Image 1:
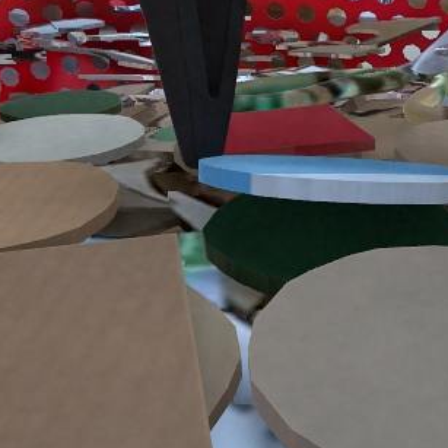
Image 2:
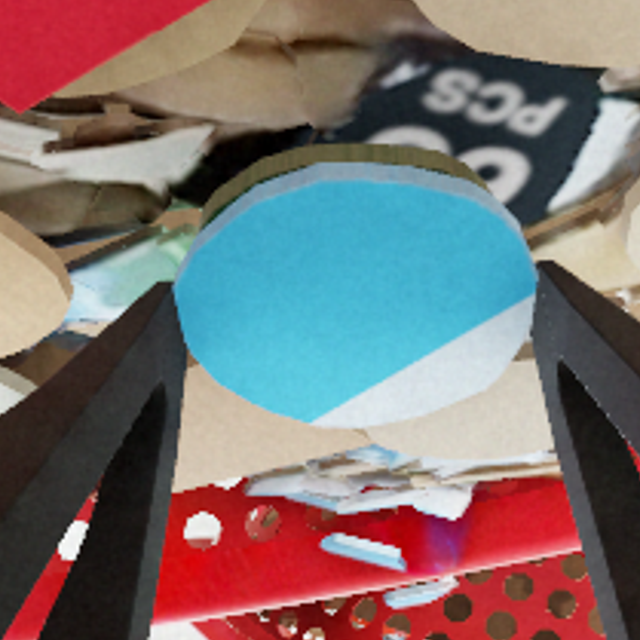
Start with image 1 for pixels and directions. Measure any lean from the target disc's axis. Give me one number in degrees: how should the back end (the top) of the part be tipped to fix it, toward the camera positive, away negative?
+15°

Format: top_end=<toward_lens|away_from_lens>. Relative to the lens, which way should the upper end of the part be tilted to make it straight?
top_end=toward_lens

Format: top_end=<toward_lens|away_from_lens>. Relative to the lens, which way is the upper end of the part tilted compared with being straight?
top_end=away_from_lens

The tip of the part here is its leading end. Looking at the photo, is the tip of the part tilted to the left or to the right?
To the left.
